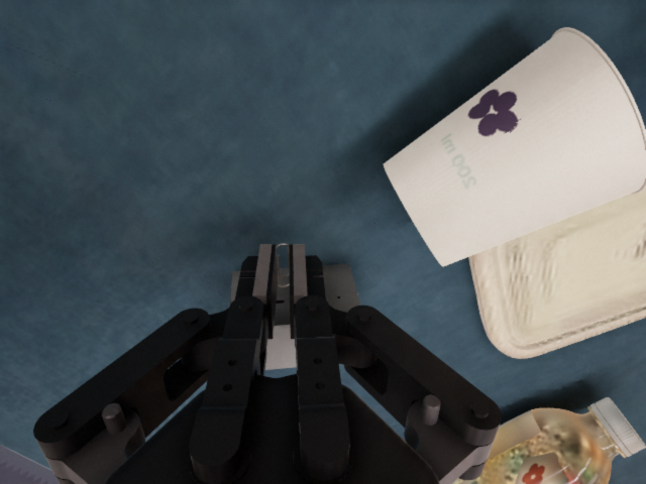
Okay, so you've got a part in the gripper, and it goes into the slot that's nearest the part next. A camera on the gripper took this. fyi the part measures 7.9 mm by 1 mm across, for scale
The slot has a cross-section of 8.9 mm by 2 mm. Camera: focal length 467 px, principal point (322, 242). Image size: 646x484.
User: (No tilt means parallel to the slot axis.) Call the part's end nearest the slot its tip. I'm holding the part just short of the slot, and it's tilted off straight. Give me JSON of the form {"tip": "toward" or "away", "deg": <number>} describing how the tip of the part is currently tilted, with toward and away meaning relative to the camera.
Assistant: {"tip": "away", "deg": 11}
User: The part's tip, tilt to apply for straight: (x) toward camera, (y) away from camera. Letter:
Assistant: x
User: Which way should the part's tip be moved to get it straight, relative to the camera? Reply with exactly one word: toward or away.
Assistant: toward
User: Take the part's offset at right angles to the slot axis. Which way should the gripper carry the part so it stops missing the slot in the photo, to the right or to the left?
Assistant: It should carry it to the left.
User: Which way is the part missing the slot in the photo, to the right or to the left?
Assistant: It's missing it to the right.
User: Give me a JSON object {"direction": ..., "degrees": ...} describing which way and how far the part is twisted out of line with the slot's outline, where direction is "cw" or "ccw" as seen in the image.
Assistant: {"direction": "ccw", "degrees": 11}
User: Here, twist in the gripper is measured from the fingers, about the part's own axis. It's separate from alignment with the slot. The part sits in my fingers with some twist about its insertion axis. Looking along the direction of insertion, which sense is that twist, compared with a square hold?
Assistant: Counterclockwise
